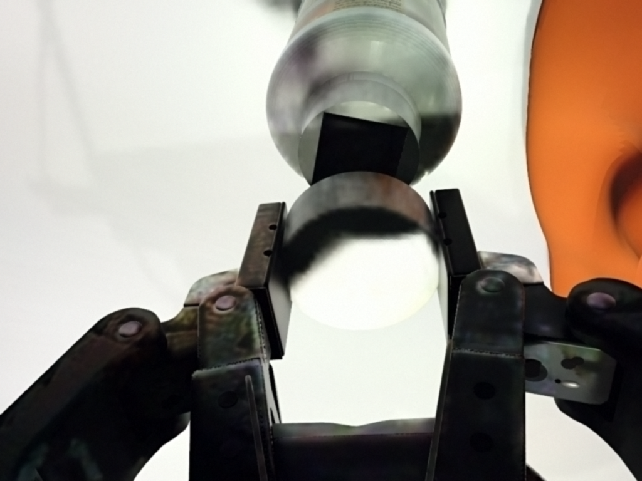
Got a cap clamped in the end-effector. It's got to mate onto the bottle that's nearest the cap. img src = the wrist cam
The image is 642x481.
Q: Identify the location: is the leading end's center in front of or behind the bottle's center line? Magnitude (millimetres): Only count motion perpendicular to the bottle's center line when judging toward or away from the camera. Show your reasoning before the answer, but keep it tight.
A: Leading end at (358, 236), bottle at (358, 157)
Gap along the axis ≈ 8.2 mm
Pushed straight on, it lands at (360, 217)
Its miss has a component of 59.5 px away from the viewer
Scale that way ≈ 3.2 px/mm
Offset = 59.5 / 3.2 = 18.6 mm
Answer: behind, 18.6 mm
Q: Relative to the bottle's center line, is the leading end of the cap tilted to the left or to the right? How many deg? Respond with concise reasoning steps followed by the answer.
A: Leading end at (358, 236)
10 mm back along its center line: (359, 260)
If it were straight, that would be at (356, 260)
The difference has a component of 2.8 px to the right
At about 4.04 px/mm, that's 2.8 / 4.04 = 0.7 mm
Its rear end leans asin(0.7 / 10) = 4° that way, so its leading end points to the left
Answer: left, 4 degrees
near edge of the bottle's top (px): (362, 100)
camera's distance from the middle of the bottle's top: 14.9 cm
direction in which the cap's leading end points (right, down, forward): [0.03, -0.60, 0.80]
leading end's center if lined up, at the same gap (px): (356, 175)
